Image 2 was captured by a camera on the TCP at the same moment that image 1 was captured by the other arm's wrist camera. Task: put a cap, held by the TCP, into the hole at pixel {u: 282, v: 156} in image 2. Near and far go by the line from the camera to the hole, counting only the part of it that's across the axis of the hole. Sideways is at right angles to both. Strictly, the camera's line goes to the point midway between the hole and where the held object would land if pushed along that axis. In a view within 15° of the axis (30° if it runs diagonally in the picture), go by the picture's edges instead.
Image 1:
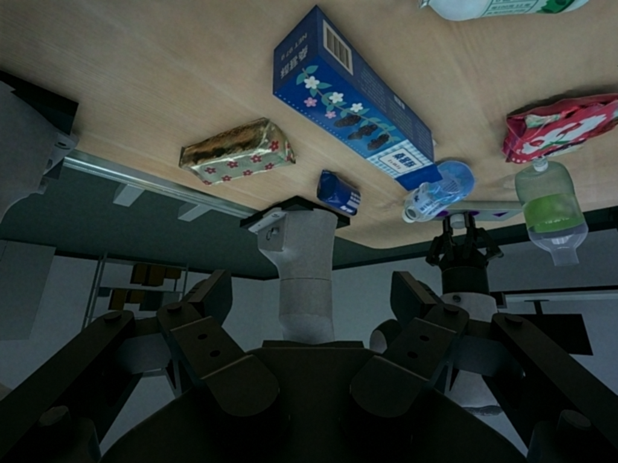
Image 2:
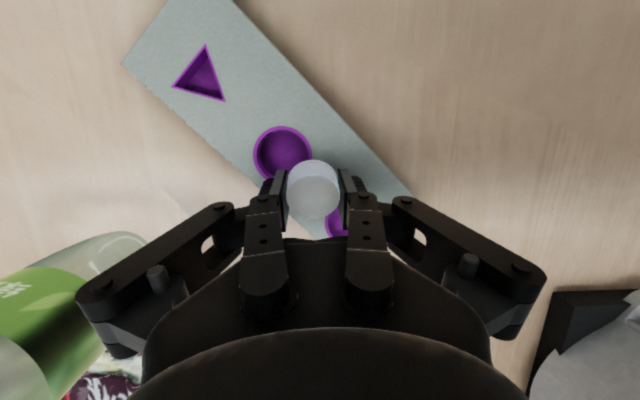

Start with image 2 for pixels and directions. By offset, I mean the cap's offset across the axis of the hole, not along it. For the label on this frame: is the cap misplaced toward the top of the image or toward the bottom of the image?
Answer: Bottom

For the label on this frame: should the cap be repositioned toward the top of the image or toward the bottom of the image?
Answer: Top

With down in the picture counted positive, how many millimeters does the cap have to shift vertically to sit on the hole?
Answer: -14.8 mm

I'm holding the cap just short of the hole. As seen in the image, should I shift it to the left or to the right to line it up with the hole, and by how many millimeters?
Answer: To the left, 18.6 mm

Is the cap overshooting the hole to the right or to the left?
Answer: right

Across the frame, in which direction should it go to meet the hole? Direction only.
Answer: left

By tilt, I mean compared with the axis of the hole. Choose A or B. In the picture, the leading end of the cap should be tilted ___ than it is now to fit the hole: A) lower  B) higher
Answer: A
